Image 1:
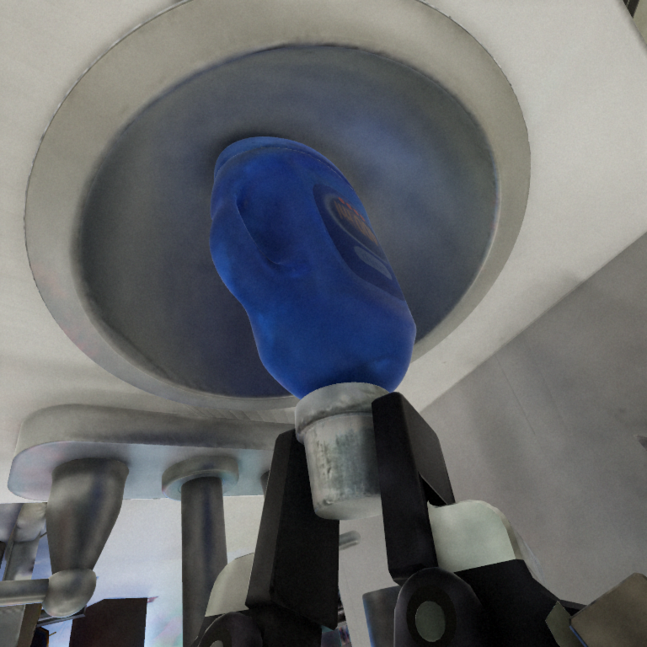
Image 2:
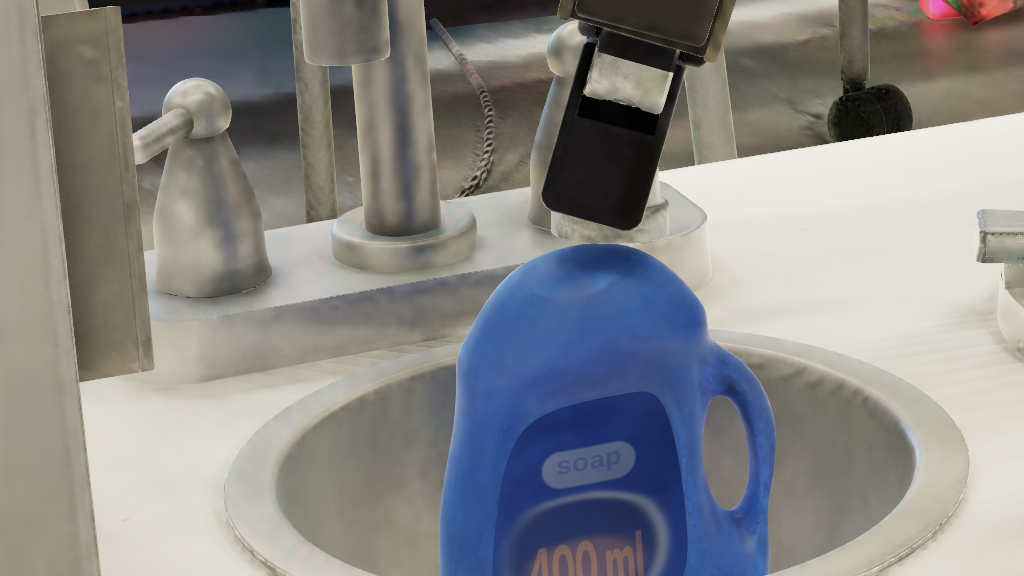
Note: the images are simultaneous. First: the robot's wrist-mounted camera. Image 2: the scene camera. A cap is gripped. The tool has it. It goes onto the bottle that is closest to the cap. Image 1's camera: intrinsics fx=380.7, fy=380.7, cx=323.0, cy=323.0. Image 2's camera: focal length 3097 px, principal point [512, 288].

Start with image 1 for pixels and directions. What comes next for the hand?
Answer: Swing the cap's back end 9° right, pivoting on its leading end. Move the cap 3 mm right and 3 mm to the far side. Then slide it straight on.

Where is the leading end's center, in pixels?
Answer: [344, 407]

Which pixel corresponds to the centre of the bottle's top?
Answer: [354, 398]

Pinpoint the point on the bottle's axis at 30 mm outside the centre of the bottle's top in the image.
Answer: [395, 515]

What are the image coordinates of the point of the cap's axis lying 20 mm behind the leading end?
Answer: [355, 488]

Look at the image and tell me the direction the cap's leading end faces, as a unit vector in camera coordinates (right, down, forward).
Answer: [-0.09, -0.76, 0.64]

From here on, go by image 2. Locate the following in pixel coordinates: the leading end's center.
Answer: [609, 233]

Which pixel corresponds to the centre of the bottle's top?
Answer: [593, 250]

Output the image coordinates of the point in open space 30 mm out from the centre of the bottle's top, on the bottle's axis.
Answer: [587, 117]

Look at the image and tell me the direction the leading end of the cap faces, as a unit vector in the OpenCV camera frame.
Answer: [0.00, 0.98, 0.20]

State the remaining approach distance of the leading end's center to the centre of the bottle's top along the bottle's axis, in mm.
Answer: 3 mm

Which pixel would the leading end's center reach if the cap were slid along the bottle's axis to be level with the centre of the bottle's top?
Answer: [610, 246]

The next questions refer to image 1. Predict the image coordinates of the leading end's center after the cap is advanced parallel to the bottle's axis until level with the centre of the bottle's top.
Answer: [340, 397]
